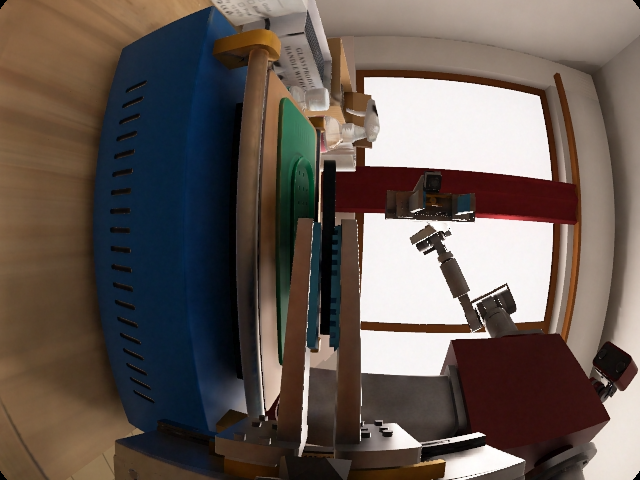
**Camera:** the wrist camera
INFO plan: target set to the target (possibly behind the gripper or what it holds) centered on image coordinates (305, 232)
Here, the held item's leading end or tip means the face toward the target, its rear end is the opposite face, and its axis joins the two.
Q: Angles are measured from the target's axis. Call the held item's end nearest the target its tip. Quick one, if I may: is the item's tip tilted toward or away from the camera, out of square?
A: Toward
